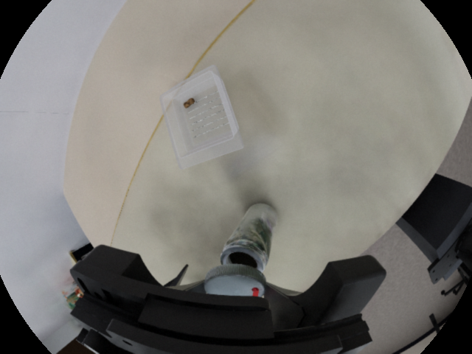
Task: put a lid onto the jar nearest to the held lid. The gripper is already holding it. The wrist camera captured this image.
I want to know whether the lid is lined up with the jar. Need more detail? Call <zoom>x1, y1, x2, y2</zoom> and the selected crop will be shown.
<zoom>170, 240, 280, 350</zoom>
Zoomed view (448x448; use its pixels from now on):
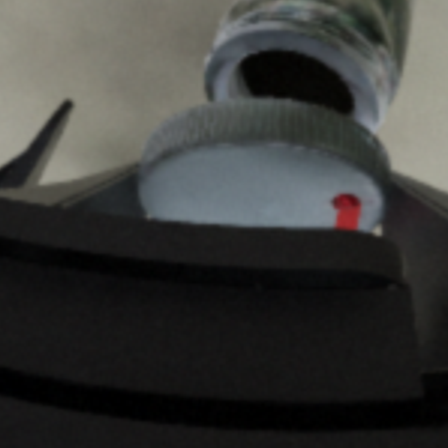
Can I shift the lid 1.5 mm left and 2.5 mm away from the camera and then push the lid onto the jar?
Not yet. Swing the lid's rear end 17° left and 6° toward the camera, pivoting on its leading end. Then make that move, and push it straight on.
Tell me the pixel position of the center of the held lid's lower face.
(265, 168)
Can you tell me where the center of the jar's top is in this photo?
(289, 102)
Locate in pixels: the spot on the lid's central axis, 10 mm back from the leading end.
(262, 206)
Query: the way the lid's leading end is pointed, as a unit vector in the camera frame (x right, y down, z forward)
[0.05, -0.39, 0.92]
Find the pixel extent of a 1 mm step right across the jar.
4.1
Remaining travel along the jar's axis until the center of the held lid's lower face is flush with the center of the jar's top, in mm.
25.3 mm
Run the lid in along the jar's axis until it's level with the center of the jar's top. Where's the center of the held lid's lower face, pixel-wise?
(298, 98)
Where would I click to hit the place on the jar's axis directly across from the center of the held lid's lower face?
(255, 172)
